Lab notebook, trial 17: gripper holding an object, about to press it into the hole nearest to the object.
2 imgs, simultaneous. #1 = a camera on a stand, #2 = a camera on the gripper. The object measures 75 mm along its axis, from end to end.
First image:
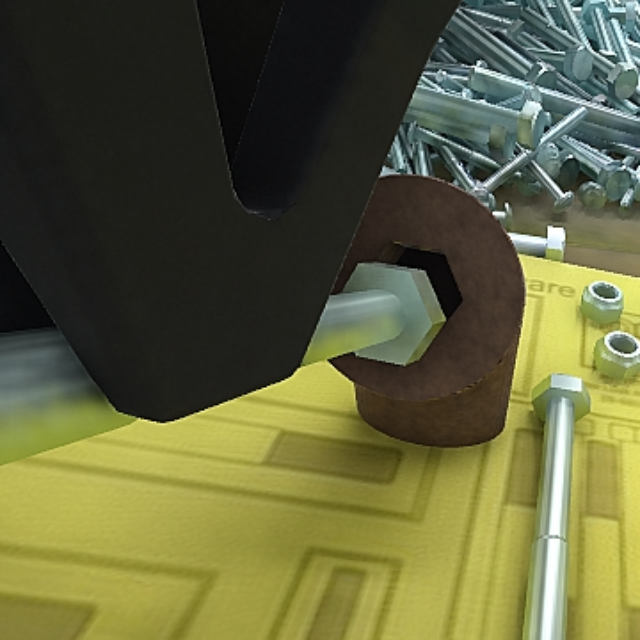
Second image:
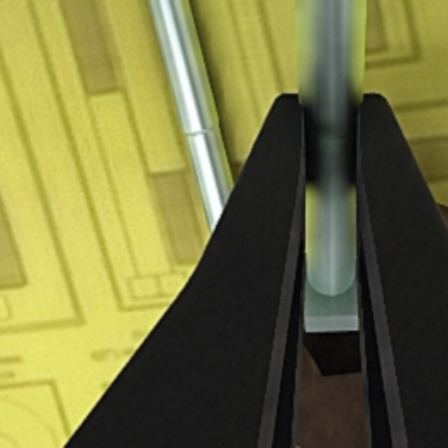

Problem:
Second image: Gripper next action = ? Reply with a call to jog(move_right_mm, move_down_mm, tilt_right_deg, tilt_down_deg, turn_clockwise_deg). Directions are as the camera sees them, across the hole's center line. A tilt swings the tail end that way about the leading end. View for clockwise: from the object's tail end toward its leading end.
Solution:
jog(0.3, 2.9, -14, 8, 0)
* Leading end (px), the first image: (401, 310)
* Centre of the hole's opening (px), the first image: (411, 291)
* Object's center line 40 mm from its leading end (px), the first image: (131, 369)
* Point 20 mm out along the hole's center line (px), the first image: (373, 290)
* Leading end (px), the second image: (331, 290)
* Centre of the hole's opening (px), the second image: (342, 323)
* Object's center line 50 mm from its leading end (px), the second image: (330, 67)
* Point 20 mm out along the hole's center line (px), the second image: (307, 274)
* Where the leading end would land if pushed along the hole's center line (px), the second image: (340, 304)
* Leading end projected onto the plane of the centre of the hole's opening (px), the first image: (410, 309)
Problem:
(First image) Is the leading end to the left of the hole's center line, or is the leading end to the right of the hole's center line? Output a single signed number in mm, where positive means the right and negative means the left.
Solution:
0
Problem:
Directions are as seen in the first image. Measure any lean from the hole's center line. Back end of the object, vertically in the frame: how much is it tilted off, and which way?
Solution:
5°, down
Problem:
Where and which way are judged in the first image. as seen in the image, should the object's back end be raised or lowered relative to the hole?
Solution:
it should be raised.
